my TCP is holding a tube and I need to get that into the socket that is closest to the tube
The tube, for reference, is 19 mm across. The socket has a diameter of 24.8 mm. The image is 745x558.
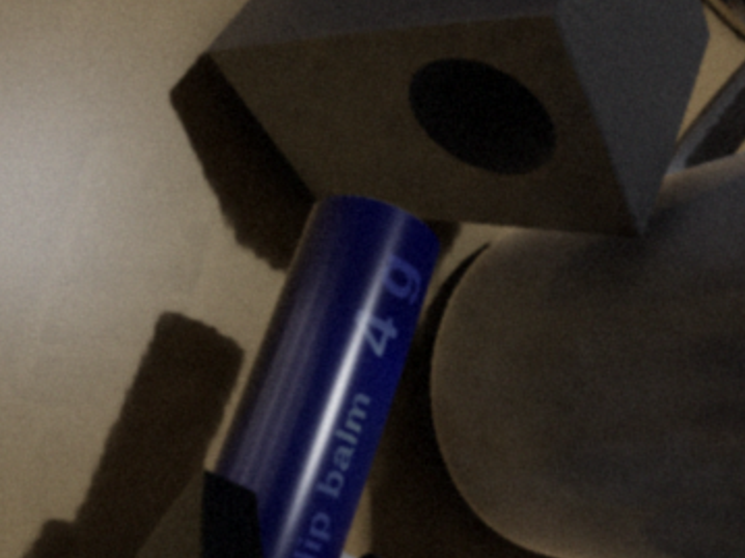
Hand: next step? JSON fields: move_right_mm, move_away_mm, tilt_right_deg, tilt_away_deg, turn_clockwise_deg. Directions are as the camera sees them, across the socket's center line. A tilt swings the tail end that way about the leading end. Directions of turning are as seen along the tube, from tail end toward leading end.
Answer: {"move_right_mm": 5.2, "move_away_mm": -1.9, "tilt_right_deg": -11, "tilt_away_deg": -2, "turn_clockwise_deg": 0}
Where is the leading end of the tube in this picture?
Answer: (376, 228)
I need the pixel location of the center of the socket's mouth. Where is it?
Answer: (480, 119)
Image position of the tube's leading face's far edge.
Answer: (363, 252)
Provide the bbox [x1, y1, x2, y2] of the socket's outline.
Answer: [409, 58, 556, 174]
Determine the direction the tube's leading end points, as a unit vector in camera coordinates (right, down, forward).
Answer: [0.31, -0.86, 0.41]
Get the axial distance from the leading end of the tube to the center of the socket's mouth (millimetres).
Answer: 25 mm
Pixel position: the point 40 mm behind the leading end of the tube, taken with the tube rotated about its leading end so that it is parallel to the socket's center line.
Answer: (228, 472)
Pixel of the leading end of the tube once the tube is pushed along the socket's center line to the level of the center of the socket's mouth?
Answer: (448, 109)
